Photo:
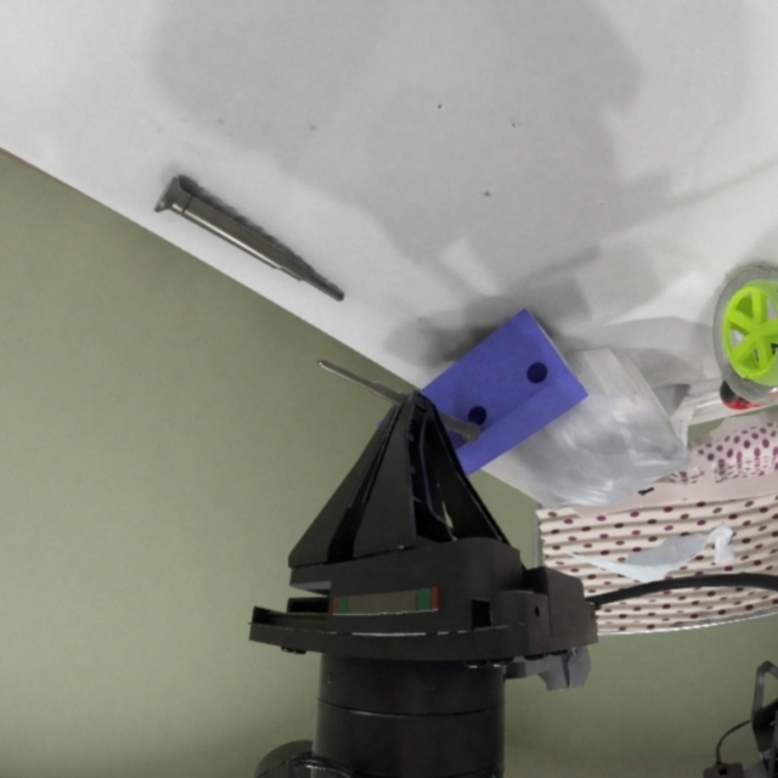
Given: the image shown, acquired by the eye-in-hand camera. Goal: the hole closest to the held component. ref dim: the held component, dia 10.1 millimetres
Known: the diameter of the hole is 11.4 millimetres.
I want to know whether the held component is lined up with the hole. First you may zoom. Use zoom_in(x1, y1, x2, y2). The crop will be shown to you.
zoom_in(400, 380, 530, 510)
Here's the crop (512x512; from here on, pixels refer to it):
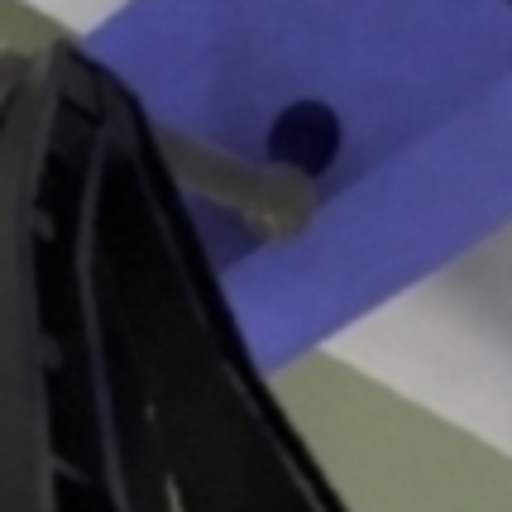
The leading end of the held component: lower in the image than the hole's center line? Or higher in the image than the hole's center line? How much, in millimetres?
8.9 mm lower
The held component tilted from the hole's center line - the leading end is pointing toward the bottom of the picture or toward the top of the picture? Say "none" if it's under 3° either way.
none
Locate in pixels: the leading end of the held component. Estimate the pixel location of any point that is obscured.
(284, 205)
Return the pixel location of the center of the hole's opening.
(303, 140)
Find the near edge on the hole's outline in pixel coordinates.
(337, 154)
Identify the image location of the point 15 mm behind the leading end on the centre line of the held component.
(223, 177)
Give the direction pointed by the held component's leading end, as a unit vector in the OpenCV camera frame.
[0.67, 0.32, 0.67]
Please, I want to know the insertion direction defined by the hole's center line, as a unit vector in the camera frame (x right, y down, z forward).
[0.67, 0.30, 0.69]
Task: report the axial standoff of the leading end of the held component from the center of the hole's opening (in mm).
1.3
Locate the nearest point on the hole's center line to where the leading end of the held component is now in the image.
(299, 137)
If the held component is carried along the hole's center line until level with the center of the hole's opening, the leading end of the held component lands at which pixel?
(289, 207)
